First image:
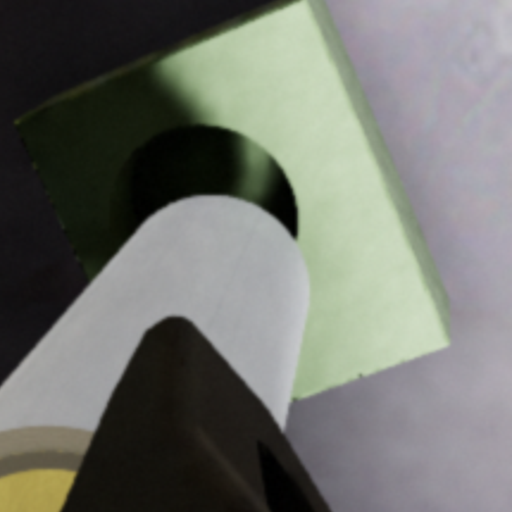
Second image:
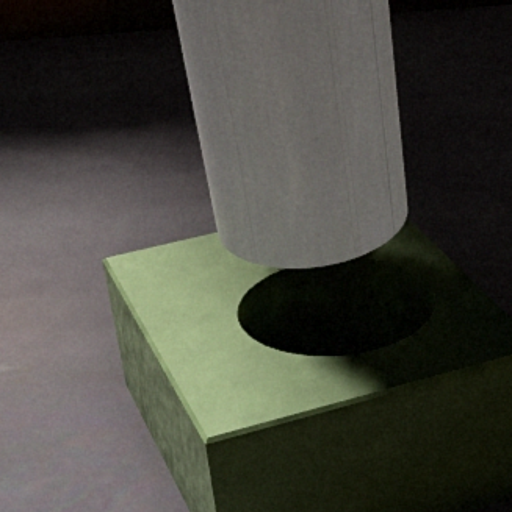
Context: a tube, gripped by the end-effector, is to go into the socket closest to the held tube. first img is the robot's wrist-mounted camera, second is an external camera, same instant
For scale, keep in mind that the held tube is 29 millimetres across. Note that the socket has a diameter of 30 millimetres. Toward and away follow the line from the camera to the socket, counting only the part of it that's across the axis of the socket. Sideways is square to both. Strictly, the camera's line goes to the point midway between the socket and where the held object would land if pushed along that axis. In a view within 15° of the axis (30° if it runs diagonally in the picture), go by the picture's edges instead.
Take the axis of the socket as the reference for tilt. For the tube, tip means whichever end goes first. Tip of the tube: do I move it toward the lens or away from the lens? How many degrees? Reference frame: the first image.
Toward the lens, 4.5°
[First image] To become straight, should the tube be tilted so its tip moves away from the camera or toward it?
It should be tilted so its tip moves toward the camera.
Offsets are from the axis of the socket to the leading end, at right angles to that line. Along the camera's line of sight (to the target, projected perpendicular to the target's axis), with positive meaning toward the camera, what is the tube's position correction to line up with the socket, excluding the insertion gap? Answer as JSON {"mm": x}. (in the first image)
{"mm": 5.7}
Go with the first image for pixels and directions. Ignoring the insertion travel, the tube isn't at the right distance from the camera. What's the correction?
Bring it closer to the camera.
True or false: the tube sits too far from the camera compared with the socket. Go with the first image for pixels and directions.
True
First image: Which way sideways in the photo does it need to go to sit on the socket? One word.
left
